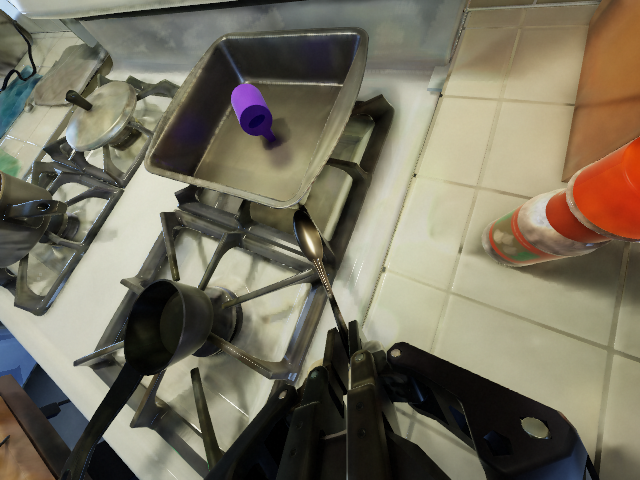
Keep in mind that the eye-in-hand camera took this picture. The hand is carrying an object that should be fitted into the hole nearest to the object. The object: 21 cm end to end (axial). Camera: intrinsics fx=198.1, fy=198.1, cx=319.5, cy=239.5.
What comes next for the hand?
Swing the object's rear end 2 degrees right and 4 degrees away from the camera, pivoting on its leading end. Shift the object 11 mm towards the camera. Then guide it straight in.
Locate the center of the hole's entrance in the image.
(256, 121)
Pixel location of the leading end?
(297, 210)
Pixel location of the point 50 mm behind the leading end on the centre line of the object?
(314, 254)
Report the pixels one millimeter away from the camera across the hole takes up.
0.9
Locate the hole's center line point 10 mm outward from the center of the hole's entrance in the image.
(259, 127)
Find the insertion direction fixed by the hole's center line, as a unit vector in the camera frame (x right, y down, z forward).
[-0.40, -0.85, 0.34]
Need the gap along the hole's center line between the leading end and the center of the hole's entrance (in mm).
121 mm
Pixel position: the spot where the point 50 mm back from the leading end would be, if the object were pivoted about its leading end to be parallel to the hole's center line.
(317, 254)
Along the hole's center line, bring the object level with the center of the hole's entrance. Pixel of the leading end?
(260, 129)
